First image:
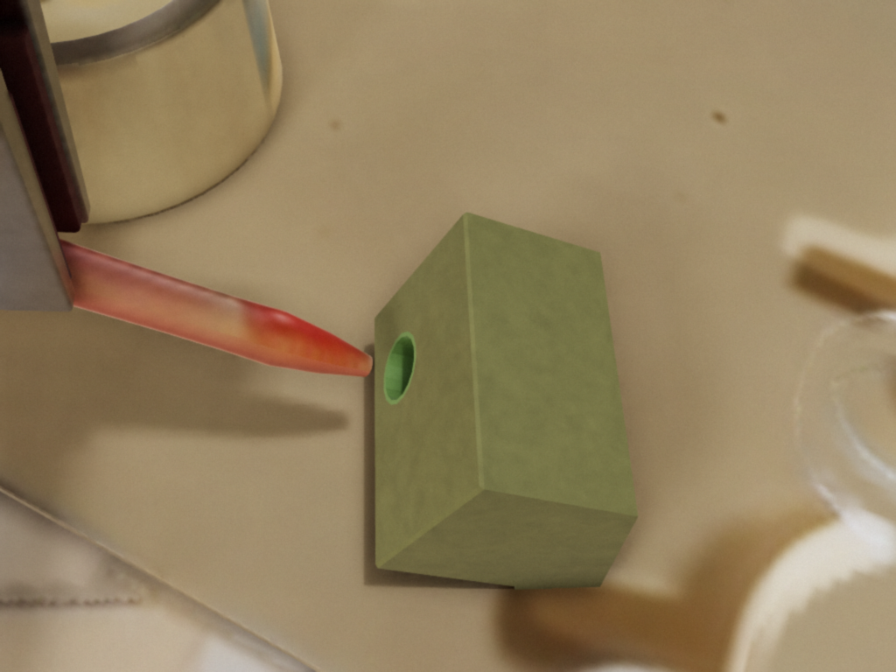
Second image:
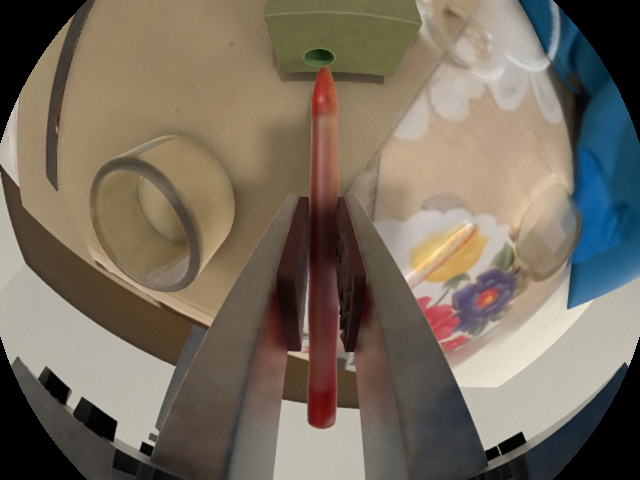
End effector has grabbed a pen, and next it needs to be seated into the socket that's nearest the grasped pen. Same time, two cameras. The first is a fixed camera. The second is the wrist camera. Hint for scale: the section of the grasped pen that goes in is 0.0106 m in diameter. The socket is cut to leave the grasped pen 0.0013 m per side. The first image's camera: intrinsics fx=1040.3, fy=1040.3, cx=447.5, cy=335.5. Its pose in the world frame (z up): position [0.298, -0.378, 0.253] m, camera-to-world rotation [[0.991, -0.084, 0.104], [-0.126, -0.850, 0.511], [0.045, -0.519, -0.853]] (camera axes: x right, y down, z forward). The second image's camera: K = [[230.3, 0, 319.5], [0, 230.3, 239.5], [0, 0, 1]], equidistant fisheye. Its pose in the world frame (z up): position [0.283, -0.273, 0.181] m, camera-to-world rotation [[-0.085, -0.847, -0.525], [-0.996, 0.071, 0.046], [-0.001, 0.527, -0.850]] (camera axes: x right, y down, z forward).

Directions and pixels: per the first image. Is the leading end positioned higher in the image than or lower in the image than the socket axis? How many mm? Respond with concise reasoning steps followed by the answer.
Leading end at [367, 366], socket at [399, 368]
Gap along the axis ≈ 8.0 mm
Pushed straight in, it lands at [403, 374]
Its miss has a component of 5.4 px down in the image
Scale that way ≈ 4.98 px/mm
Offset = 5.4 / 4.98 = 1.1 mm
Answer: Lower, 1.1 mm
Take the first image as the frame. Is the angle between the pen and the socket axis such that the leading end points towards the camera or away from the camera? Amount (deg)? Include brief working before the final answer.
If it were straight, the pen would be seen about 69° from end-on
It's seen about 63° from end-on
Its back end leans 69 - 63 = 6° towards the camera, so its leading end points away from the camera
Answer: Away, 6°
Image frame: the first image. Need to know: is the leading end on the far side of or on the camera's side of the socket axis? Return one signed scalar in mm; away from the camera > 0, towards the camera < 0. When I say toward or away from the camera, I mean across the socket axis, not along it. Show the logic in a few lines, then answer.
The first image: leading end at [367, 366], socket at [399, 368]
The second image: leading end at [324, 68], socket at [319, 57]
Let g be the gap along the axis, d the offset away from the first image's camera, and s the offset downward in the first image
s ≈ 1.1 mm
In the first image it looks 6.3 mm out along the axis: 0.92 g + 0.38 d = 6.3
In the second image it looks 2.4 mm across the axis (right is positive): -0.53 d + 0.85 s = 2.4
Solving: g = 8.0 mm, d = -2.8 mm
Answer: -2.8
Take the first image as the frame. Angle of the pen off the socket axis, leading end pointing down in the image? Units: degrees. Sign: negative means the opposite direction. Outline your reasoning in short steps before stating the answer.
Leading end at [367, 366]
50 mm back along its center line: [119, 289]
If it were straight, that would be at [108, 308]
The difference has a component of 21.0 px up in the image
At about 5.74 px/mm, that's 21.0 / 5.74 = 3.7 mm
Its back end leans asin(3.7 / 50) = 4° that way, so its leading end points down in the image
Answer: 4
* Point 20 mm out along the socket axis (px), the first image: [306, 347]
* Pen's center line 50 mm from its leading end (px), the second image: [324, 173]
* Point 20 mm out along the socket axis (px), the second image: [318, 92]
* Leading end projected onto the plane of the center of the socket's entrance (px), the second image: [324, 55]
